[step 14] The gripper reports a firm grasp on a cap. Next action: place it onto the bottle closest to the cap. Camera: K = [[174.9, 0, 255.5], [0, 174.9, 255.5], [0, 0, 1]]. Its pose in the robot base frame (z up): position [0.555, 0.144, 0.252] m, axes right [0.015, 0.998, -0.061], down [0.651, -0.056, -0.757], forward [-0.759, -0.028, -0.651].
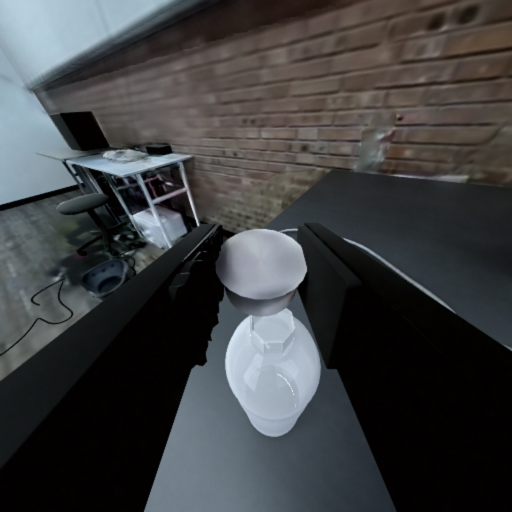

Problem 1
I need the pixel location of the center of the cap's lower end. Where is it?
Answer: (260, 282)
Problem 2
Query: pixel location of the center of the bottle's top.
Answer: (271, 320)
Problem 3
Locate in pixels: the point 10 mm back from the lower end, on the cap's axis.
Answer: (260, 268)
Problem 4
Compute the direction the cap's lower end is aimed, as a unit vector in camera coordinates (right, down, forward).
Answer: [0.01, 0.67, 0.74]
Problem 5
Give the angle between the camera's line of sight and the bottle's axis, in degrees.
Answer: 29
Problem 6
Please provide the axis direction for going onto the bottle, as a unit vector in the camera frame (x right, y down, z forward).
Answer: [0.06, 0.76, 0.65]
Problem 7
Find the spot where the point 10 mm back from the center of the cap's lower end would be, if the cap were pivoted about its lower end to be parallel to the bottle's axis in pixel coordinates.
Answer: (259, 266)
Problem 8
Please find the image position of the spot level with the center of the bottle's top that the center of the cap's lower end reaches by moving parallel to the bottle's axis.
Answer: (263, 320)
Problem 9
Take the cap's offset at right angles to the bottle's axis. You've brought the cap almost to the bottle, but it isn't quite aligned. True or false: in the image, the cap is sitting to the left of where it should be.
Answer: True
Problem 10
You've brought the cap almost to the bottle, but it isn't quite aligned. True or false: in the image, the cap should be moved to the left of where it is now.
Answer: False
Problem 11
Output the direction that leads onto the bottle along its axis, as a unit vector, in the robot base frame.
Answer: [0.00, 0.00, -1.00]
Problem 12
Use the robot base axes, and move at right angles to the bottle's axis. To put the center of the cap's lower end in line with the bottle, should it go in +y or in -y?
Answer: +y
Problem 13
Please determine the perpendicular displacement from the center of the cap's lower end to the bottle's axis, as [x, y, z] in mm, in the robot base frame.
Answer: [0.5, 4.8, 0.0]
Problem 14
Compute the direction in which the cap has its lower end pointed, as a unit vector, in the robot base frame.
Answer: [-0.12, -0.05, -0.99]
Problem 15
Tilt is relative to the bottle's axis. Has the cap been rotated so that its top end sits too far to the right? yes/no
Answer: yes
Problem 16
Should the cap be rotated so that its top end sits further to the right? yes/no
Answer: no
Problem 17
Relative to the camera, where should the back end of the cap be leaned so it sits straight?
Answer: Away from the camera
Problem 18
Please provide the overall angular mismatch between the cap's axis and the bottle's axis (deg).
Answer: 8
